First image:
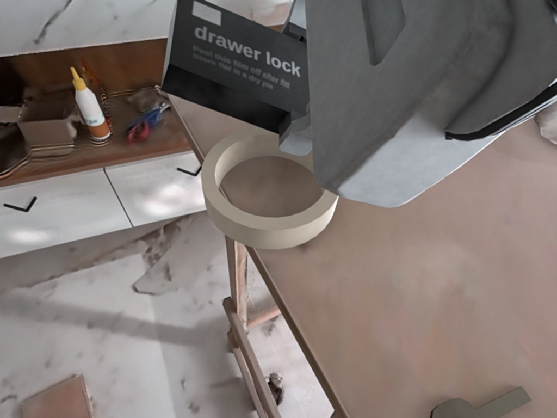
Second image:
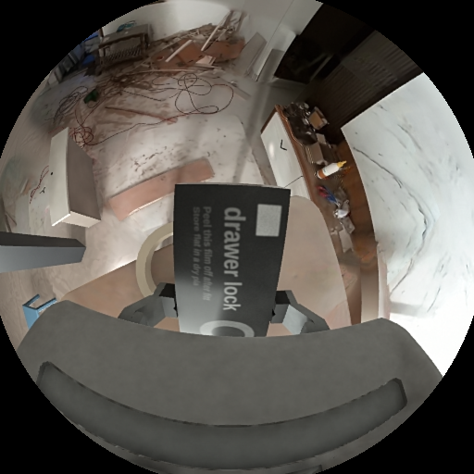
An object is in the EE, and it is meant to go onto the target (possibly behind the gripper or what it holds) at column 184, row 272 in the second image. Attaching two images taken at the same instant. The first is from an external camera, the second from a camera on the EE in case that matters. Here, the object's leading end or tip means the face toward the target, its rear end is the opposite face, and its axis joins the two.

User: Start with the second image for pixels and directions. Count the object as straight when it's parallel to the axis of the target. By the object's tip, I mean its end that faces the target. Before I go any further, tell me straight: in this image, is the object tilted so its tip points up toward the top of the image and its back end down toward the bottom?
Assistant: Yes

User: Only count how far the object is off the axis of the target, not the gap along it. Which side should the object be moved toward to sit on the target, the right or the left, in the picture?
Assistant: left

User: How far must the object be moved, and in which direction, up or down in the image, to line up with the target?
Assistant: 8.7 mm up

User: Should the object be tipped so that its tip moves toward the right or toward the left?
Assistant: Its tip should move toward the left.
